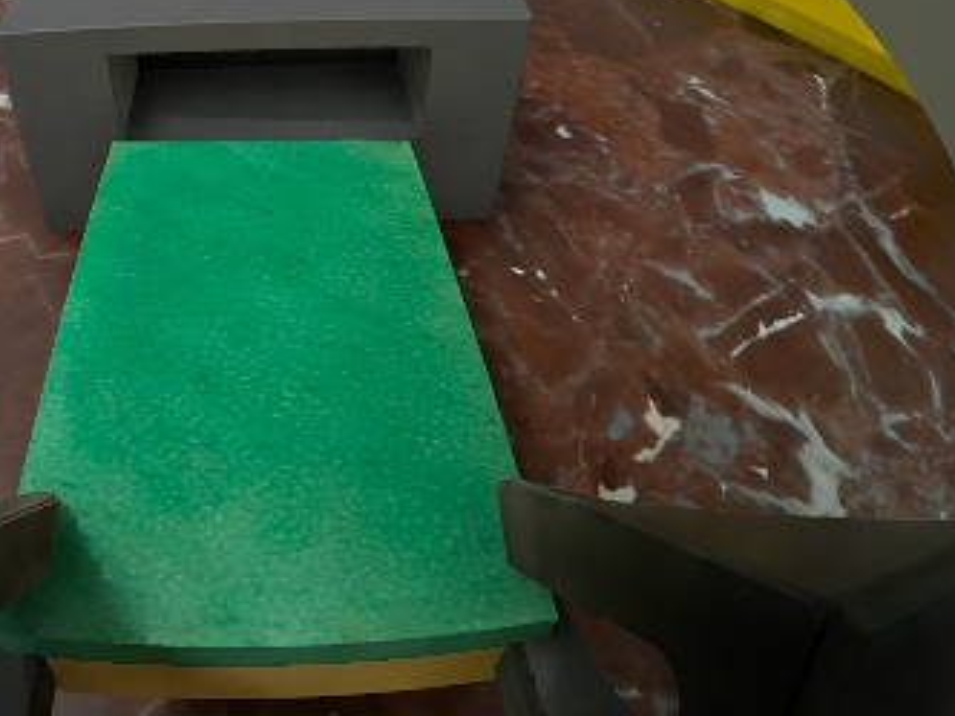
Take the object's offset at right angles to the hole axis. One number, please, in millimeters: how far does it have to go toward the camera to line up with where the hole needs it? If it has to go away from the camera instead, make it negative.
+17.3 mm
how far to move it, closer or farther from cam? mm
closer, 17.3 mm
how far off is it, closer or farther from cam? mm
farther, 17.3 mm
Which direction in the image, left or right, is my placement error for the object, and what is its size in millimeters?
Left, 2.9 mm
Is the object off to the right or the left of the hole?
It's off to the left.
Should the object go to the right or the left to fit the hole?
It should go to the right.
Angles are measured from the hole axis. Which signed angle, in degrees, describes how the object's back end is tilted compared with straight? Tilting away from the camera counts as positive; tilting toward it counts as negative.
-8°
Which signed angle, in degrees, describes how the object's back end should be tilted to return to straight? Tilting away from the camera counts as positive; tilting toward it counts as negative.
+8°
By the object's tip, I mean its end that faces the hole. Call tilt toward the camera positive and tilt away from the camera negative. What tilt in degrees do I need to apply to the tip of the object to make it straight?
+8°
